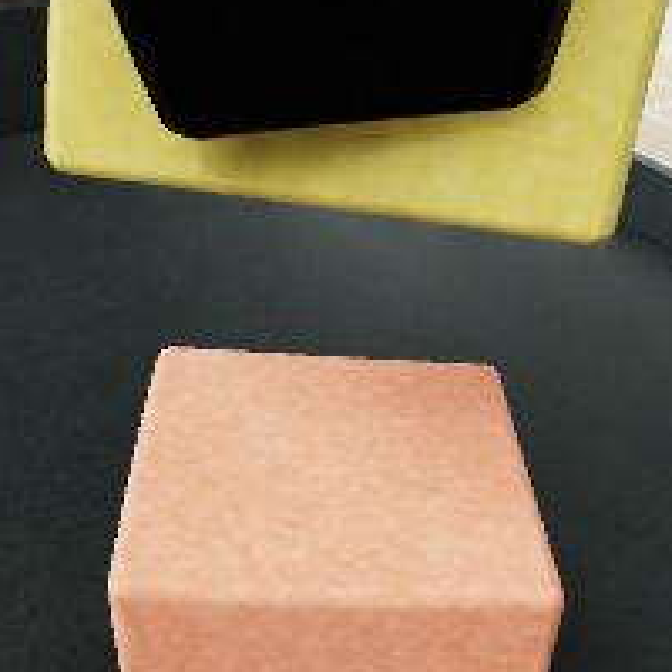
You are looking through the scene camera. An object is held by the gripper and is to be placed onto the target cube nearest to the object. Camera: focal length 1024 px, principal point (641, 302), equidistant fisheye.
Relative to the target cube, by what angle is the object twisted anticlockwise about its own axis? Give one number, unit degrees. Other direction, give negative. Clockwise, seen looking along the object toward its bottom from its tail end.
-7
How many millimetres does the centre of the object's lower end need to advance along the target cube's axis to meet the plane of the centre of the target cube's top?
29.1 mm
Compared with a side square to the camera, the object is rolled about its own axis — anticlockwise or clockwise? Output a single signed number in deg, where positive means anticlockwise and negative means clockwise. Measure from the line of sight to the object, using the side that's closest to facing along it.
-4
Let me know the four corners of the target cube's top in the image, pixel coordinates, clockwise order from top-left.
(159, 339), (500, 358), (570, 596), (103, 587)
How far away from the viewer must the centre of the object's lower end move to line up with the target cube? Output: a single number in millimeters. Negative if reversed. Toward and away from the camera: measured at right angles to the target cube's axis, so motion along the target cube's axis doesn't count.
-0.3
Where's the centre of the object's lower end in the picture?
(352, 124)
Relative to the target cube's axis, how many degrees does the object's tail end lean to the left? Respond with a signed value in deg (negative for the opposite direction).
-1
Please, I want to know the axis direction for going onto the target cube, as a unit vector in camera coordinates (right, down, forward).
[-0.21, 0.88, 0.43]
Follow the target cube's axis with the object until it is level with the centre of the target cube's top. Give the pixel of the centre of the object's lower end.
(325, 451)
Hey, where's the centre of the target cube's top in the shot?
(332, 454)
